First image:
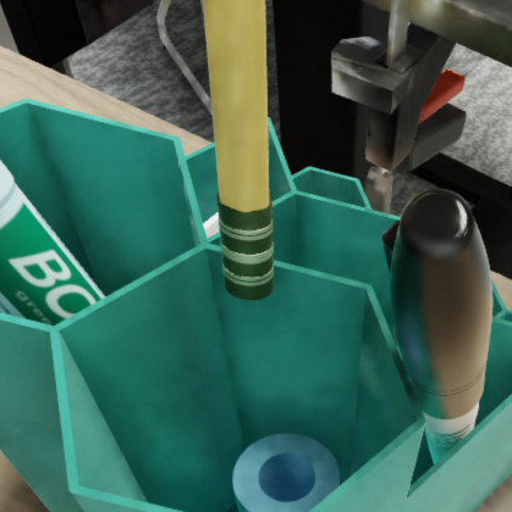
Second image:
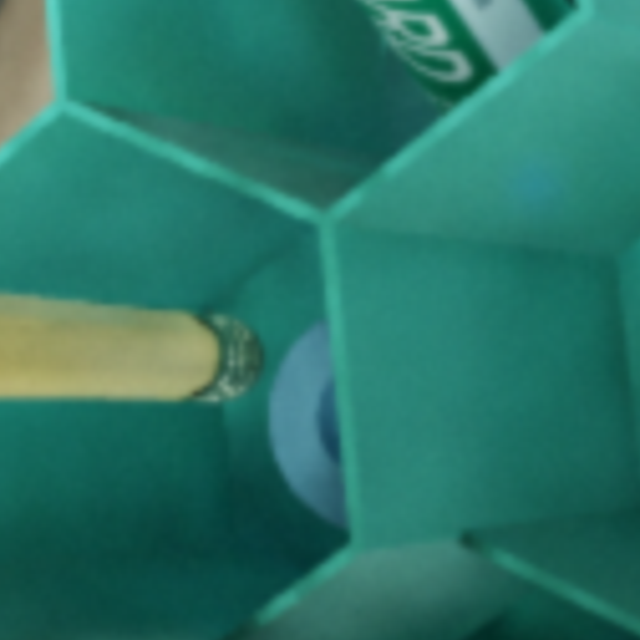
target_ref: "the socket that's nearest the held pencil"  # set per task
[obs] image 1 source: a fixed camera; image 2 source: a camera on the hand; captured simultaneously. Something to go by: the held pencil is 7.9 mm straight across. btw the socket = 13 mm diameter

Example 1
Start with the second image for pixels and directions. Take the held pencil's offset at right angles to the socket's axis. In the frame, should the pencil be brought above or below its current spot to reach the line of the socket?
Below

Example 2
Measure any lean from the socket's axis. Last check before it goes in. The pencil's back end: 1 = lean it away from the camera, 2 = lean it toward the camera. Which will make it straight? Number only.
1

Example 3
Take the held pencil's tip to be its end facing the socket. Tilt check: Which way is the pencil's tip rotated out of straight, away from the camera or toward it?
The tip is rotated 9° away from the camera.

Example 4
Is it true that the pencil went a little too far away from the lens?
No

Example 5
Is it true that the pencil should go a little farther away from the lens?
Yes

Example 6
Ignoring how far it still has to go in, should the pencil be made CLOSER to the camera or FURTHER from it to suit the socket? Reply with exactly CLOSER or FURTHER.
FURTHER
